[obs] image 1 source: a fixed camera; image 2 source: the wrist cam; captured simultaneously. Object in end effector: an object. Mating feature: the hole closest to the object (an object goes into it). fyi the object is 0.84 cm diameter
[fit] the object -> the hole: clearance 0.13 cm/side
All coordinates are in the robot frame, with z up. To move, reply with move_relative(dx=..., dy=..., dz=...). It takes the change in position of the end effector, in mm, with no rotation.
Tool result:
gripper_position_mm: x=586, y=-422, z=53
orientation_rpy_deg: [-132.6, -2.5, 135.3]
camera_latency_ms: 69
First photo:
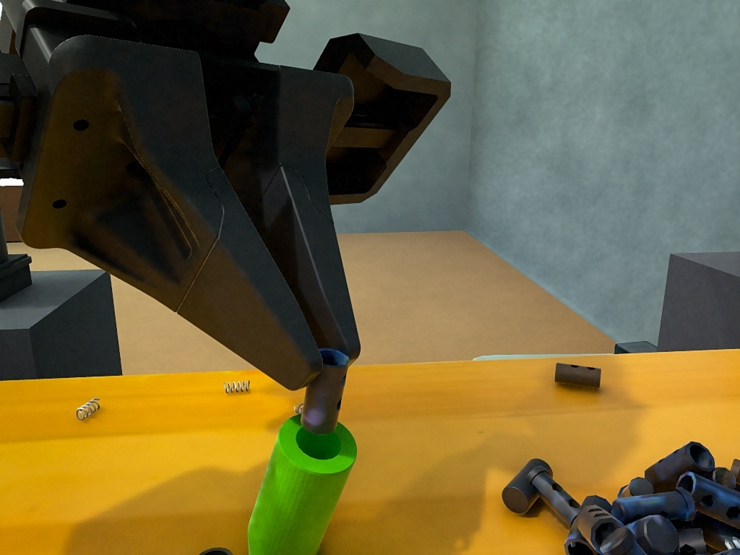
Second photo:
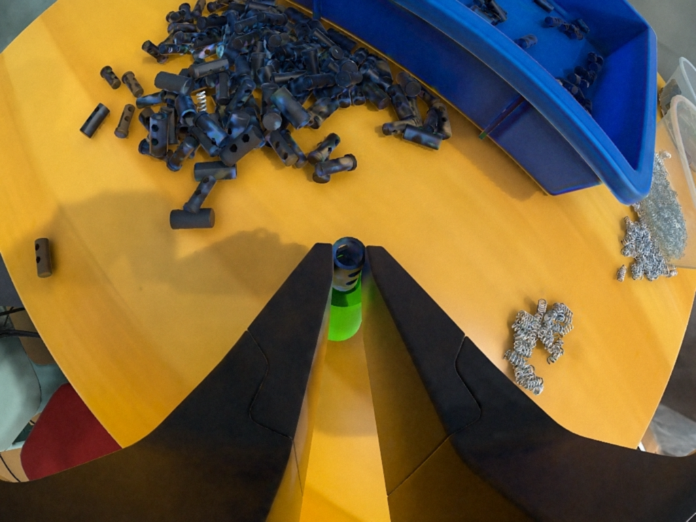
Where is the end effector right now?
x=586, y=-422, z=53

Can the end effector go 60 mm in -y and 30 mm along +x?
move_relative(dx=30, dy=-60, dz=0)
